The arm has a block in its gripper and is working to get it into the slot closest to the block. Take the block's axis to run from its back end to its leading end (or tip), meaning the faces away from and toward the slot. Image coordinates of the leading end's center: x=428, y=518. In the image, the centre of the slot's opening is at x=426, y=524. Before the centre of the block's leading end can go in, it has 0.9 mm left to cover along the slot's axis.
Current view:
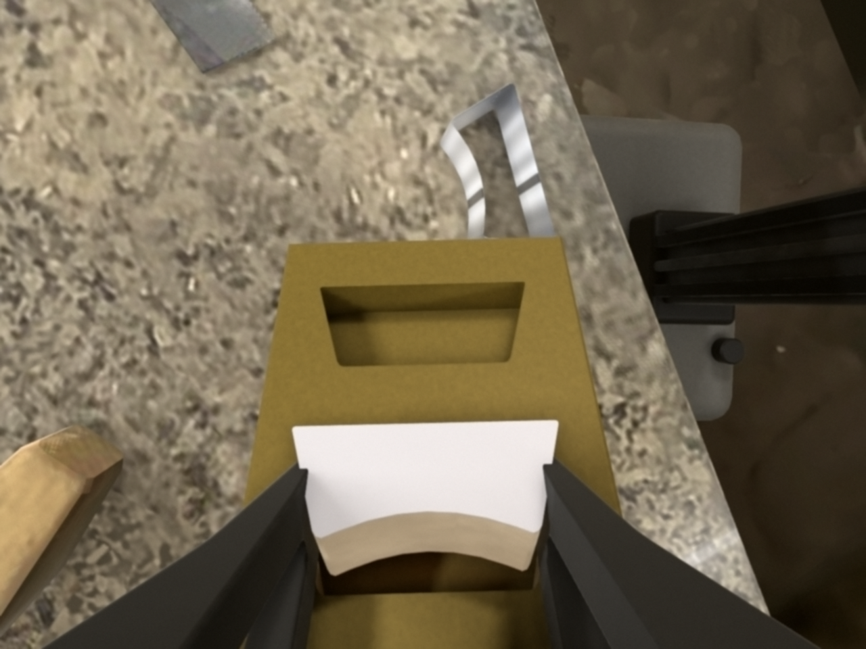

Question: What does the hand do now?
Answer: It's lined up and straight, so slide it straight in.
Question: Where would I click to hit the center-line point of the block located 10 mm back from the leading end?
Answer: x=427, y=496
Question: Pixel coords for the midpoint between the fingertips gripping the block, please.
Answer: x=426, y=482
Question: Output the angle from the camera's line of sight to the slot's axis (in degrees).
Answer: 21
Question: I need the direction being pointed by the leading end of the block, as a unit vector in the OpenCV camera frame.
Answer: [0.01, 0.65, 0.76]
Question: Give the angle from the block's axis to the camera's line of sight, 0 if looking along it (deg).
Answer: 23
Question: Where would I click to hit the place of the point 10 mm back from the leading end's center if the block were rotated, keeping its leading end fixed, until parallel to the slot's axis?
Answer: x=426, y=497
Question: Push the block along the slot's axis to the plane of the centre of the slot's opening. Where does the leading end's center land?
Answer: x=428, y=520
